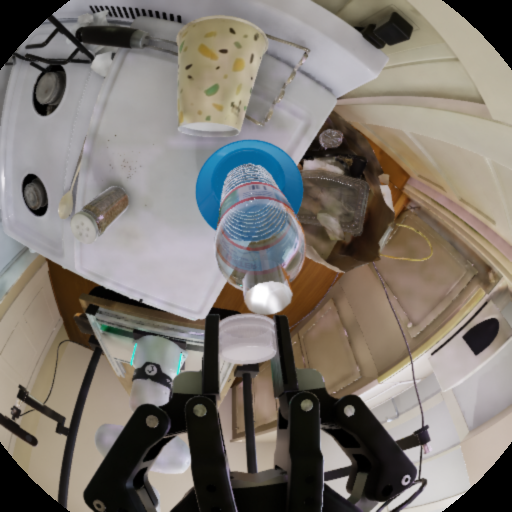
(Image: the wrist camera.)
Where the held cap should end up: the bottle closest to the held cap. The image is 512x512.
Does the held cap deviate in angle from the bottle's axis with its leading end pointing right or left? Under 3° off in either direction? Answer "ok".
ok

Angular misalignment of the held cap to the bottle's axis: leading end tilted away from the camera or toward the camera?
toward

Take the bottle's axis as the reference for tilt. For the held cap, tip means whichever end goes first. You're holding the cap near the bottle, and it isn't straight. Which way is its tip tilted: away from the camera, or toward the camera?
toward

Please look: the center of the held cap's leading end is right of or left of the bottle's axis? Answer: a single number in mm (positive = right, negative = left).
-12.4

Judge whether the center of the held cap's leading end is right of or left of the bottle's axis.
left

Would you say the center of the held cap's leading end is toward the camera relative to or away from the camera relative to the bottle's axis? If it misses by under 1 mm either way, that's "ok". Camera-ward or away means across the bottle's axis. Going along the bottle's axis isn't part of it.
away

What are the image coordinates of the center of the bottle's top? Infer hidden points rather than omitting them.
[268, 299]

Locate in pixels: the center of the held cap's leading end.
[246, 327]

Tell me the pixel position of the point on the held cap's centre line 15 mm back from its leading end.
[248, 356]

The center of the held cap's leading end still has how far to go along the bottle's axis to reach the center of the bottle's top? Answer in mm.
11.3 mm

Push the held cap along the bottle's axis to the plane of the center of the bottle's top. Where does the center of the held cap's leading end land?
[245, 310]

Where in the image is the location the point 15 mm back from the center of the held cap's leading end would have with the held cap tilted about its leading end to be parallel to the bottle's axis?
[247, 354]

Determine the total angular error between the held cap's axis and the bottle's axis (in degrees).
9°
